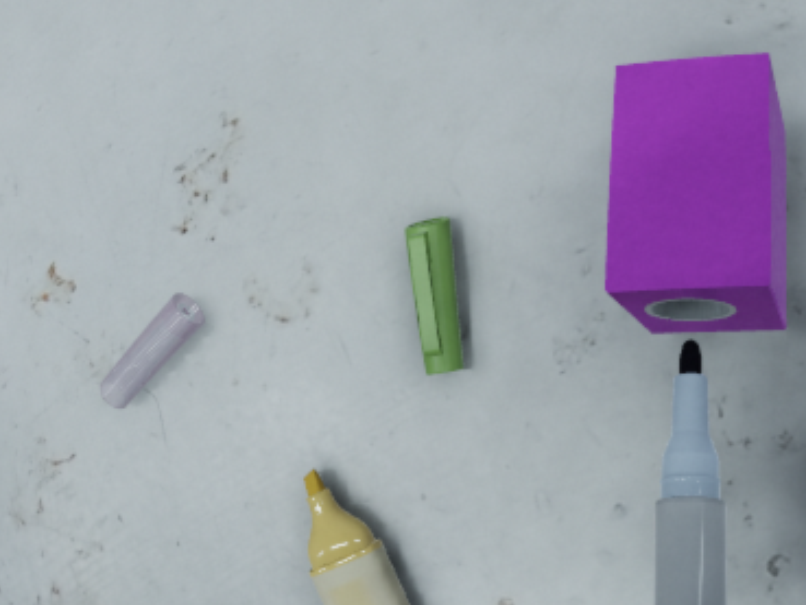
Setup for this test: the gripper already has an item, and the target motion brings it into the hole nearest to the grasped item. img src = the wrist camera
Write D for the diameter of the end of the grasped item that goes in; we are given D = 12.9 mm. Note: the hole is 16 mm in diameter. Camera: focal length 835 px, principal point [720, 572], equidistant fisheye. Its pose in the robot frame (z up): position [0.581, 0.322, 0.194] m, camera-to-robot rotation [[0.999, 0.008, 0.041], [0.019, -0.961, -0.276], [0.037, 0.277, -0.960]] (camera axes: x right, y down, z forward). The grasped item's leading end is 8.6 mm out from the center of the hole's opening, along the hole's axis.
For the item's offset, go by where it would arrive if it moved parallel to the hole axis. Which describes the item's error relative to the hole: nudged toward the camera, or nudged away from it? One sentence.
It's nudged toward the camera.
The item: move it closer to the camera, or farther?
Farther
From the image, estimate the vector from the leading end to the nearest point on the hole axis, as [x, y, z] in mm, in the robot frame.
[-0.1, -2.3, -10.5]
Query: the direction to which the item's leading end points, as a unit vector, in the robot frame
[-0.01, 0.94, -0.35]
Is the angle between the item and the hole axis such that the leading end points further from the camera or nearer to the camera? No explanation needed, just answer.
further
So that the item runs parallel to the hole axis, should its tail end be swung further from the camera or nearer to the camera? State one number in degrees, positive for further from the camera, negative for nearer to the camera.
+7.8
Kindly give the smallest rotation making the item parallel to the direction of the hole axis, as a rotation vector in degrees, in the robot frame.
[8, 0, 0]
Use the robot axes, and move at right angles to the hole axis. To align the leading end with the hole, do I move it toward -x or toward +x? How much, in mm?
0 mm
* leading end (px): [690, 340]
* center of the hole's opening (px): [690, 310]
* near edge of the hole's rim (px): [690, 300]
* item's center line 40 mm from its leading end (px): [690, 550]
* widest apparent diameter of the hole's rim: 79 px
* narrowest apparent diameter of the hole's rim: 19 px
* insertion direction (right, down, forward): [0.01, -1.00, -0.06]
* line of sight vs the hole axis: 75.6°
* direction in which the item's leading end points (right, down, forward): [0.00, -1.00, 0.07]
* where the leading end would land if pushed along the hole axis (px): [691, 296]
